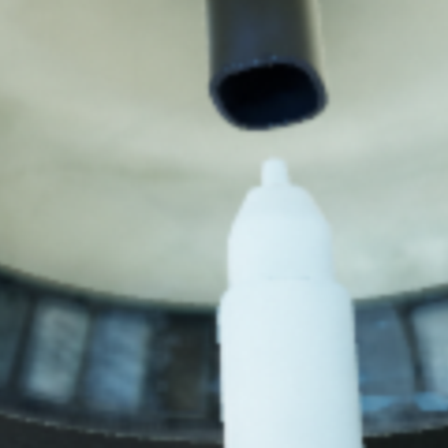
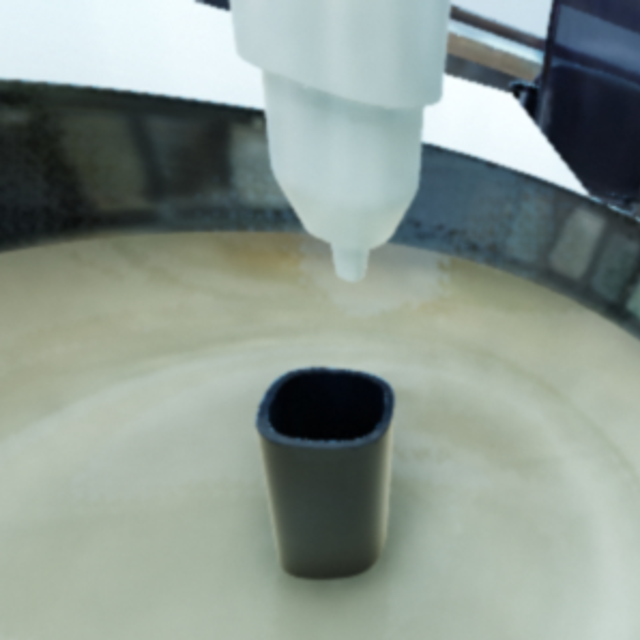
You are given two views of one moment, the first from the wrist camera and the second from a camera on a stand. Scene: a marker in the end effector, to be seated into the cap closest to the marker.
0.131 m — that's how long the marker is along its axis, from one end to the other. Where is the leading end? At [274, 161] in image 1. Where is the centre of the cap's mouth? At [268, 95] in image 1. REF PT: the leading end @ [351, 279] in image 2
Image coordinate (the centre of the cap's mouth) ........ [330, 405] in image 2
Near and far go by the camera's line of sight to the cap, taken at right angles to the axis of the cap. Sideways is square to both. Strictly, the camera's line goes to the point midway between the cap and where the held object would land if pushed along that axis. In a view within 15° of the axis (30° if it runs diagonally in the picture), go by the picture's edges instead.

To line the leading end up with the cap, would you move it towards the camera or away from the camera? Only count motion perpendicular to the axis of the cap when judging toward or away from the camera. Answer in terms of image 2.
Towards

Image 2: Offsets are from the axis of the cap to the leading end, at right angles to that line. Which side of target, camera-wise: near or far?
Far.

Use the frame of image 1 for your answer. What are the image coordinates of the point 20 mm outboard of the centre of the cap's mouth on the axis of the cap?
[277, 198]

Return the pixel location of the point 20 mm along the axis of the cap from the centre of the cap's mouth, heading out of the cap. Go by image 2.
[326, 289]

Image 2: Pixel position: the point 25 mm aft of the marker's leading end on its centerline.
[349, 78]

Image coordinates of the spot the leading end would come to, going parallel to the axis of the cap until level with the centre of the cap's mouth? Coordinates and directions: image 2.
[350, 377]

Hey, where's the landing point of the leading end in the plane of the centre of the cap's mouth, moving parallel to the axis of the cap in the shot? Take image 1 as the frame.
[265, 67]
